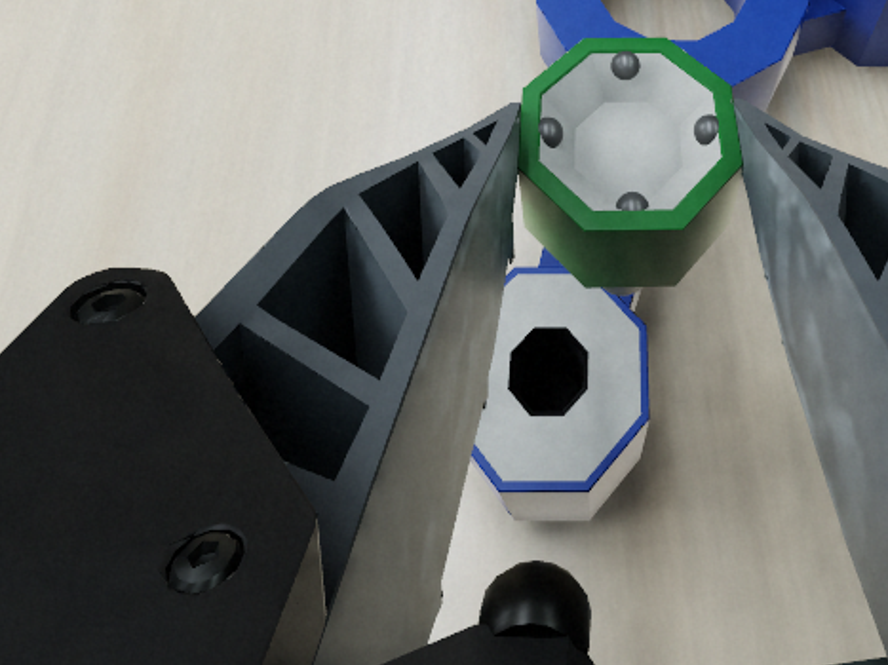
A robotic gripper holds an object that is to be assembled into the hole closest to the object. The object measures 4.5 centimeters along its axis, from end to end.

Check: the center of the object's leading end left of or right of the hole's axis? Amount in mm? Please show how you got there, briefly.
Lower end at (621,267), hole at (548,370)
Gap along the axis ≈ 19.5 mm
Pushed straight in, it lands at (619,302)
Its miss has a component of 69.2 px right
Scale that way ≈ 5.4 px/mm
Offset = 69.2 / 5.4 = 12.8 mm
Answer: 12.8 mm right
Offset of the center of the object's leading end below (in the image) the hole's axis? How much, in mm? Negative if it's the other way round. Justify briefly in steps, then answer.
Lower end at (621,267), hole at (548,370)
Gap along the axis ≈ 19.5 mm
Pushed straight in, it lands at (619,302)
Its miss has a component of 68.1 px up in the image
Scale that way ≈ 5.93 px/mm
Offset = 68.1 / 5.93 = 11.5 mm
Answer: -11.5
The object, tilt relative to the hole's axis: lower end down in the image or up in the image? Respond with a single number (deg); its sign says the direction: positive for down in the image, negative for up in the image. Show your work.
Lower end at (621,267)
30 mm back along its center line: (626,179)
If it were straight, that would be at (627,197)
The difference has a component of 18.8 px up in the image
At about 6.62 px/mm, that's 18.8 / 6.62 = 2.8 mm
Its top leans asin(2.8 / 30) = 5° that way, so its lower end points down in the image
Answer: 5
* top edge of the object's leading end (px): (621,238)
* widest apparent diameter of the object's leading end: 61 px
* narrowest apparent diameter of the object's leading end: 60 px
